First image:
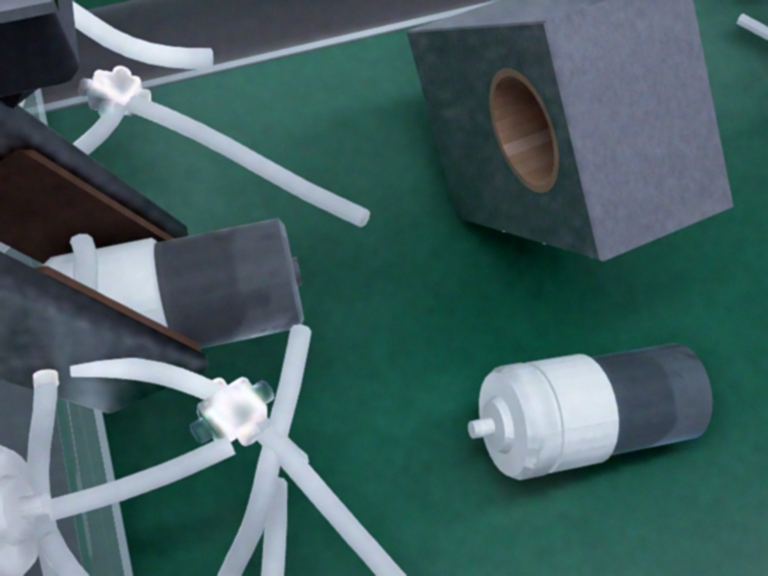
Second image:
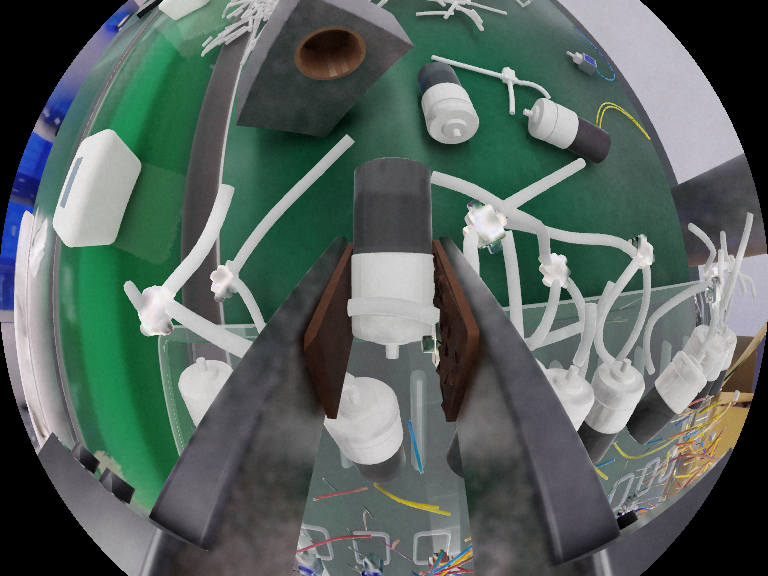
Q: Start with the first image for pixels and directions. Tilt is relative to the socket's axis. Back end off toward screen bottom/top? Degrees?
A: Toward screen top, 9°
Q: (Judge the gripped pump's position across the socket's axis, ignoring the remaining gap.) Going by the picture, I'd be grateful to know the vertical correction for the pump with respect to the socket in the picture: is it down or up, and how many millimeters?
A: Up, 11.5 mm
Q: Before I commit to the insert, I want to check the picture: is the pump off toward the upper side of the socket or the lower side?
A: It's off toward the lower side in the picture.
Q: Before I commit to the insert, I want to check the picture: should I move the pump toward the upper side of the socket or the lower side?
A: Move it toward the upper side in the picture.
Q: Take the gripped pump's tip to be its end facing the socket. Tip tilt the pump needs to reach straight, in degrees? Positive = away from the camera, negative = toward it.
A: +13°
